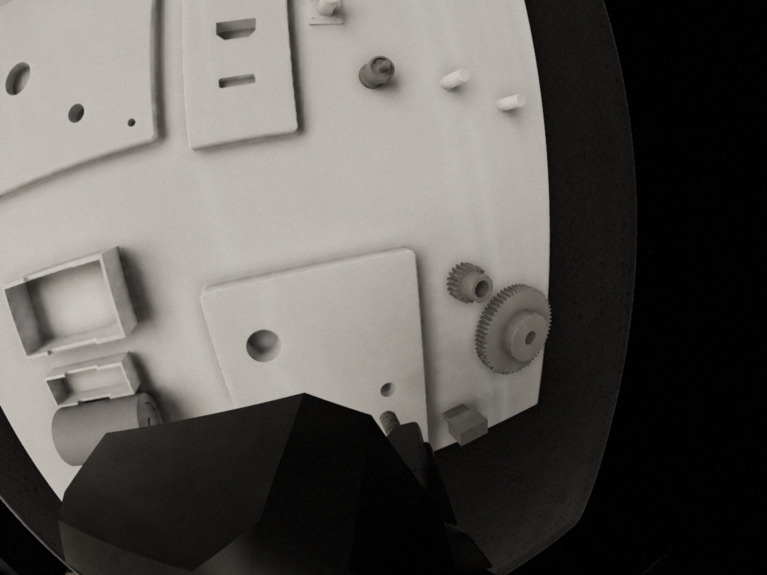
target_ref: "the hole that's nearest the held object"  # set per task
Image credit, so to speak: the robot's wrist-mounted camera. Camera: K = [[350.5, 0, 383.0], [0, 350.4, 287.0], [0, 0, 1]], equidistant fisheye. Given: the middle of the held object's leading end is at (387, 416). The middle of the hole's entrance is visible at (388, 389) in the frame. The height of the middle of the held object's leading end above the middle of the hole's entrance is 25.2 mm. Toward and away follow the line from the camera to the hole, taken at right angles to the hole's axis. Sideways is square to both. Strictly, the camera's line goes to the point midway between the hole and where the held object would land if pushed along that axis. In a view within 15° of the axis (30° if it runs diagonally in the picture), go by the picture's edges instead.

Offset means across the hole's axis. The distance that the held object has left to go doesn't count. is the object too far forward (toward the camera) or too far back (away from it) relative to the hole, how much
too far forward, 6.3 mm
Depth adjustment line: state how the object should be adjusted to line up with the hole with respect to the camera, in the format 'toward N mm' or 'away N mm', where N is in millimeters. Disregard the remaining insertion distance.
away 6.3 mm
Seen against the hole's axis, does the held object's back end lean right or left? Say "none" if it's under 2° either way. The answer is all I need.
left
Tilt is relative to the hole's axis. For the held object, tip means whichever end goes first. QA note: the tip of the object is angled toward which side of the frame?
Right
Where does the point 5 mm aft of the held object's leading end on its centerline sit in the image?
(390, 423)
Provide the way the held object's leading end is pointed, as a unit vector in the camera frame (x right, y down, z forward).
[-0.27, -0.29, 0.92]
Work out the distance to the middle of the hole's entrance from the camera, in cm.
19.7 cm
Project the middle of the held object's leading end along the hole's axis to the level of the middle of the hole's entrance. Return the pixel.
(370, 391)
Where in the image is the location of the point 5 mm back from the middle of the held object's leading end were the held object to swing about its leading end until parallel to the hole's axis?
(391, 422)
